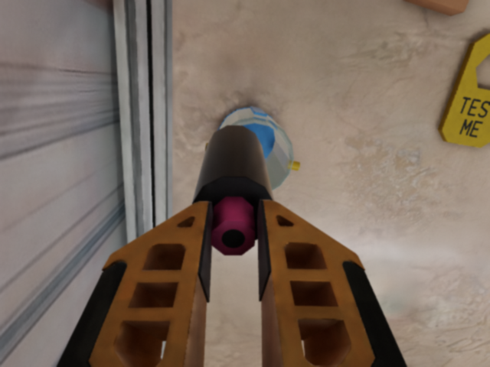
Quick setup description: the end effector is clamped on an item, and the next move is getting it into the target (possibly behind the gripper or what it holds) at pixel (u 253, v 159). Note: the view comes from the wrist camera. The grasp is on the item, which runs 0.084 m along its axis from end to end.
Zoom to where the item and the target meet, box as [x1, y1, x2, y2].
[100, 80, 310, 290]
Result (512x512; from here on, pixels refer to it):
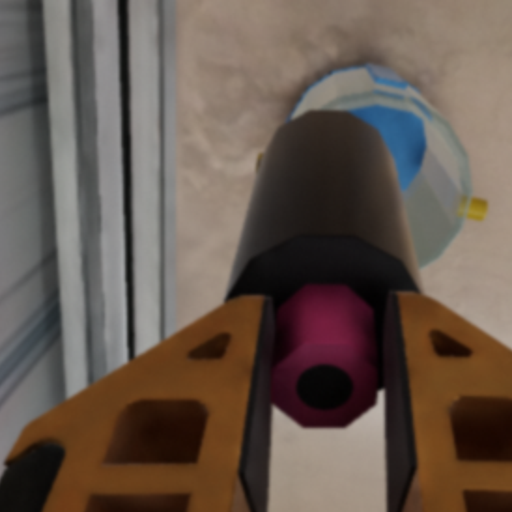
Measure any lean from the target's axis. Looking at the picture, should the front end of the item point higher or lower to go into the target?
lower
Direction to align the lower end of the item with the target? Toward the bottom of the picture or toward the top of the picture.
down
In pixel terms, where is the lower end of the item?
[327, 174]
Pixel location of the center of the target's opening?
[374, 194]
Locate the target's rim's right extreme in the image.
[462, 193]
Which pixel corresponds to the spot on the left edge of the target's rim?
[285, 194]
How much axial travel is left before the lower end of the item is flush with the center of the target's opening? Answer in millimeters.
Hard to tell from nearly end-on: roughly 5 to 24 mm. A side view would settle it.
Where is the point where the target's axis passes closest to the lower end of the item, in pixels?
[376, 203]
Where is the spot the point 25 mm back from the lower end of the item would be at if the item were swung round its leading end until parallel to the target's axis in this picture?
[327, 200]
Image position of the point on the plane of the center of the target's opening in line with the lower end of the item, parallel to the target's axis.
[327, 166]
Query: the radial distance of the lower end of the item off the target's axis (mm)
14.3
